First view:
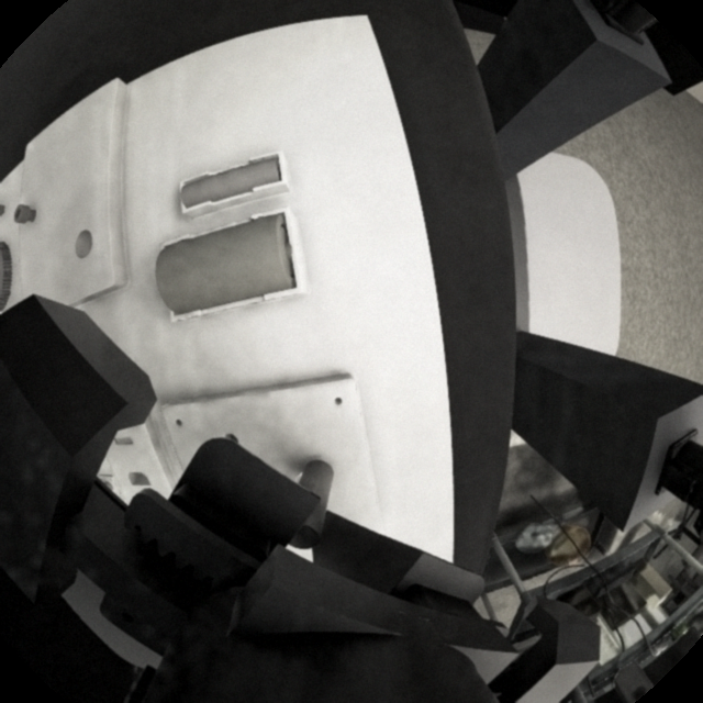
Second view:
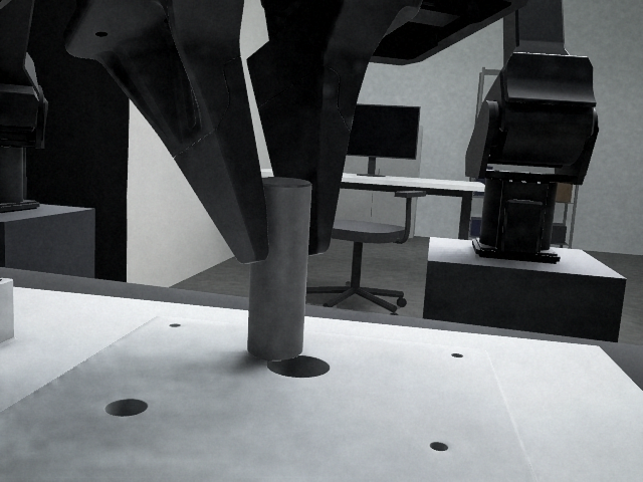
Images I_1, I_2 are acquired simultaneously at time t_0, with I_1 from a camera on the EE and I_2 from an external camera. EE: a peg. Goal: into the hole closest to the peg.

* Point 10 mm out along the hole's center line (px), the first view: x=308, y=494
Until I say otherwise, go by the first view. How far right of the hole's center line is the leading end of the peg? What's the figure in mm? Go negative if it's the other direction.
3.3
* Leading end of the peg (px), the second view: x=275, y=349
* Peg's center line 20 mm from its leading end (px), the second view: x=277, y=283
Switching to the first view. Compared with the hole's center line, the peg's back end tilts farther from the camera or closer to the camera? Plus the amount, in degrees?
2.3° farther
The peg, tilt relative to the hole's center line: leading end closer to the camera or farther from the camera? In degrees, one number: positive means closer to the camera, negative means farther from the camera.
2.3
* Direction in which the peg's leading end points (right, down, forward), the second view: [-0.06, 0.97, 0.23]
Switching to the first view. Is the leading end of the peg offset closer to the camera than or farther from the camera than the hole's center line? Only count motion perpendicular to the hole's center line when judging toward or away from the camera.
Closer
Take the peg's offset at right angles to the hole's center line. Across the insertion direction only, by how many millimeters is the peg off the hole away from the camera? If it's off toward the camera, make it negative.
-10.0 mm
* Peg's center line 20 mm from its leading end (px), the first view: x=312, y=494
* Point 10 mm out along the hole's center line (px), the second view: x=300, y=330
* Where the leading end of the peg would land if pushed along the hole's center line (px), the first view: x=319, y=470
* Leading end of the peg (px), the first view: x=318, y=472
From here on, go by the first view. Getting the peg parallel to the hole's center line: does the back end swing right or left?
Right
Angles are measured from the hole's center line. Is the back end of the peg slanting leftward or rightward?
It slants leftward.
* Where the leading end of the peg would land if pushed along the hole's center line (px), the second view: x=274, y=354
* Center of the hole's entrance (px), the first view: x=310, y=484
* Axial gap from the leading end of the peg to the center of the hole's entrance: 1.4 mm
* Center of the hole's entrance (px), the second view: x=298, y=365
